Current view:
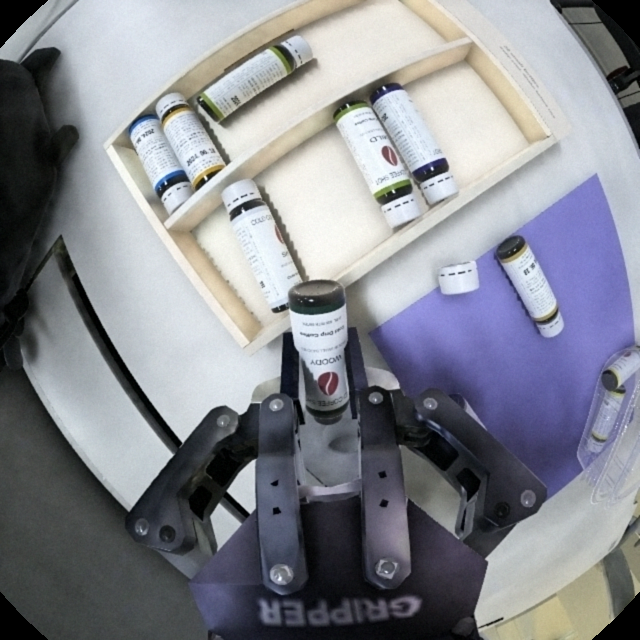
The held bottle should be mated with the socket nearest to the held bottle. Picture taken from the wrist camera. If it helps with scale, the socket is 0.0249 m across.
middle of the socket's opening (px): (345, 434)
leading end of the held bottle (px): (328, 414)
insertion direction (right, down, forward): [0.10, 0.87, 0.48]
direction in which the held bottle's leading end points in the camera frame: [0.09, 0.90, 0.43]
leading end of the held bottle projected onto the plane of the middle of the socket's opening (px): (330, 429)
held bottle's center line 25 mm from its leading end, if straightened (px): (323, 378)

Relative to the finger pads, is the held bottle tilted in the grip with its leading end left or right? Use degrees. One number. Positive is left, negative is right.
1

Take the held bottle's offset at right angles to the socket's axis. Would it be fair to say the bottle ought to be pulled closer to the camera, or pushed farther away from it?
pulled

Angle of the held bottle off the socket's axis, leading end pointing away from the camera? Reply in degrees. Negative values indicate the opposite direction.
-3

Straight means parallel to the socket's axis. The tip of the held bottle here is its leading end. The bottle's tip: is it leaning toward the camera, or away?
toward
